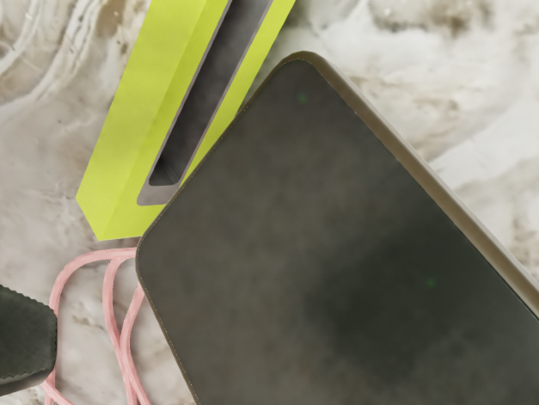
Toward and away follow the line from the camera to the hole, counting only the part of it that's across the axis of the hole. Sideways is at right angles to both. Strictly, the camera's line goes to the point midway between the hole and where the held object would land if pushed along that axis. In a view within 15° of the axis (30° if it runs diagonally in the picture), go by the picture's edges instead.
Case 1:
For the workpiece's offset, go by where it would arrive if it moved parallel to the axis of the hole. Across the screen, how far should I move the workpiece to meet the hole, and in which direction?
11.9 mm to the right
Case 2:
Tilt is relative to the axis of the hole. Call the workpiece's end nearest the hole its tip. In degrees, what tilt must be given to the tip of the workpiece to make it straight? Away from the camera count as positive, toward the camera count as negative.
-5°
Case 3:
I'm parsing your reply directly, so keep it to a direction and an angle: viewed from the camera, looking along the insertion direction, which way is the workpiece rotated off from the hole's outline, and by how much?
clockwise 14°
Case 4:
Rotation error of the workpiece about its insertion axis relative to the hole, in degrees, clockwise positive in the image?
+14
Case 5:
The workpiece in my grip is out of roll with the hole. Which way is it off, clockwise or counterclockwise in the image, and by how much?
Clockwise, by 14°.
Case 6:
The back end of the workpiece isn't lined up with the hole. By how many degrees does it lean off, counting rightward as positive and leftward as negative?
-2°
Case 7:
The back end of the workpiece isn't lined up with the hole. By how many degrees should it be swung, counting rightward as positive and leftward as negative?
+2°
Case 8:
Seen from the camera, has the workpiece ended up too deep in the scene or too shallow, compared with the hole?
Too deep
